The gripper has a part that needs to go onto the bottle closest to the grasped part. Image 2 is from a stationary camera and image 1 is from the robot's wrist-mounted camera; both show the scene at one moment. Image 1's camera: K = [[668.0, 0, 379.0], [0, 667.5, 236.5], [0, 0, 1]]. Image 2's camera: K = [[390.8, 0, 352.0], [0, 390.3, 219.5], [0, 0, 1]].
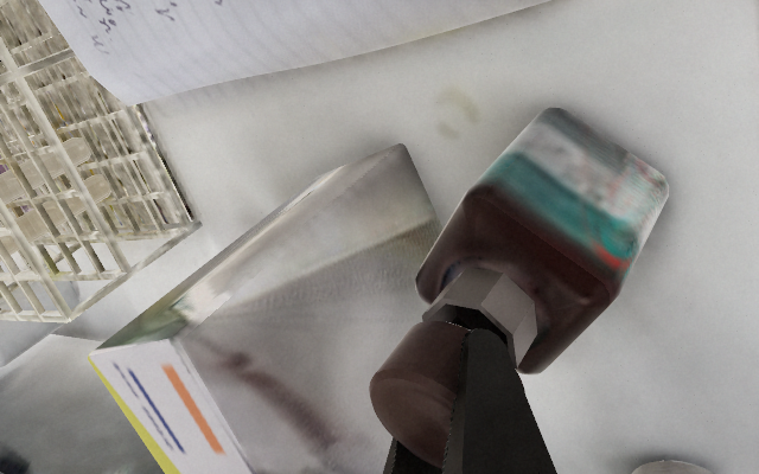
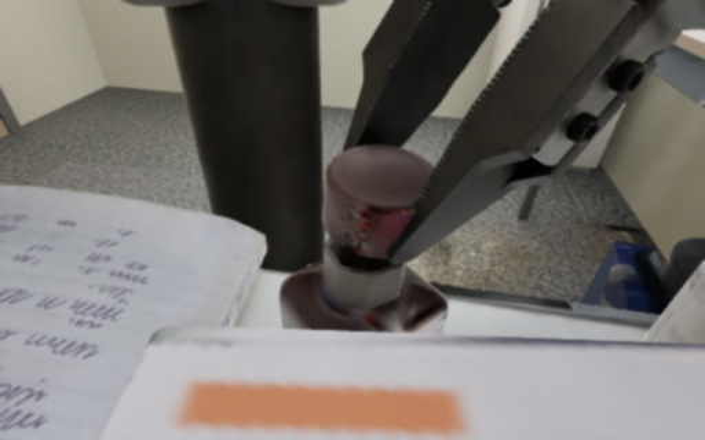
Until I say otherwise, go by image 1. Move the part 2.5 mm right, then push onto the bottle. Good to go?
No. That move goes the wrong way. Tilt the part's rear end 6° toward the camera, pivoting on its leading end. Shift the part 2.5 mm left. Then guide it straight on.
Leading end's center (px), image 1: (463, 370)
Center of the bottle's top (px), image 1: (468, 341)
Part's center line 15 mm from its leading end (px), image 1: (427, 426)
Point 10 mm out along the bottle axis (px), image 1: (446, 371)
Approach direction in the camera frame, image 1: [0.52, -0.51, 0.69]
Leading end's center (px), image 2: (375, 221)
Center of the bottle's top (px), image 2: (366, 245)
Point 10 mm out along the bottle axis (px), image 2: (368, 215)
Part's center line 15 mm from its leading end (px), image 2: (384, 172)
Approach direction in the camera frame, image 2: [-0.03, 0.80, 0.60]
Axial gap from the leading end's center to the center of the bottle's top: 7.1 mm
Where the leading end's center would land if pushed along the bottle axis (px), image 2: (374, 242)
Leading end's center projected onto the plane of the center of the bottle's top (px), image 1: (478, 348)

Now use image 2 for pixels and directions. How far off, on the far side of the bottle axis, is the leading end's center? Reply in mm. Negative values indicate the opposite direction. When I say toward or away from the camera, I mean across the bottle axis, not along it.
1.6

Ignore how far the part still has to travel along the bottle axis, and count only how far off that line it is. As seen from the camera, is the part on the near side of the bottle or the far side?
far

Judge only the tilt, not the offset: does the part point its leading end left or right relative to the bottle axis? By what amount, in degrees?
Left, 5°
